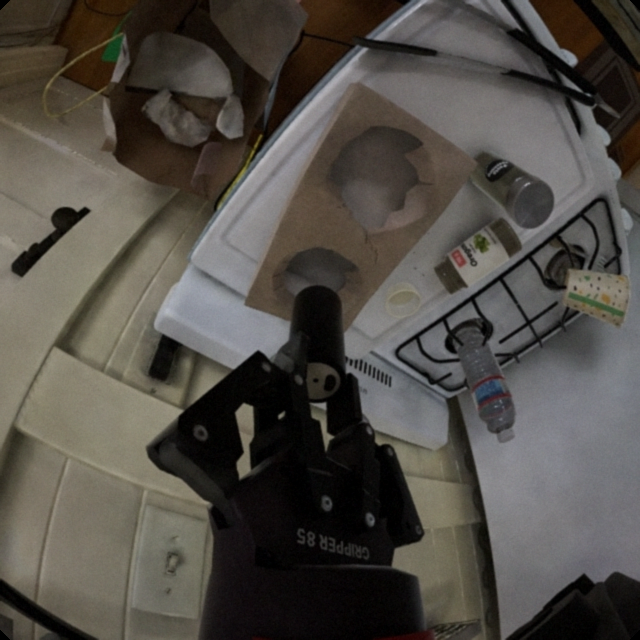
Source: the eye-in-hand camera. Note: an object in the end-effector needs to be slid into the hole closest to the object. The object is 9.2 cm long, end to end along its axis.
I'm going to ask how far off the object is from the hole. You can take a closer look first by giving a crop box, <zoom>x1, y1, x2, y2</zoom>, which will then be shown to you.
<zoom>130, 180, 440, 490</zoom>
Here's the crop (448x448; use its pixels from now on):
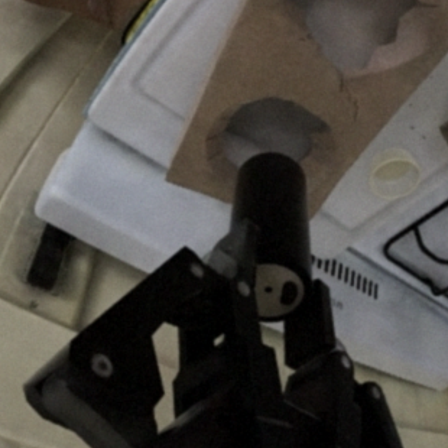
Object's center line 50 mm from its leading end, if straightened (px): [270, 250]
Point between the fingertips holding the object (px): [272, 264]
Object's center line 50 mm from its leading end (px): [269, 233]

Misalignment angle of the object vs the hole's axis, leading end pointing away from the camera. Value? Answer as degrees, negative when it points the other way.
13

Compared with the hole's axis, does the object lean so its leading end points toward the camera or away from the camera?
Away
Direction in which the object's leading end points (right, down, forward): [0.01, -0.52, 0.86]
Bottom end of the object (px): [271, 183]
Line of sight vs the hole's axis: 38°
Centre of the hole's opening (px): [271, 153]

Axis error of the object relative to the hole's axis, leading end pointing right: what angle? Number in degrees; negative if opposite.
1
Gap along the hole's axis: 26.5 mm
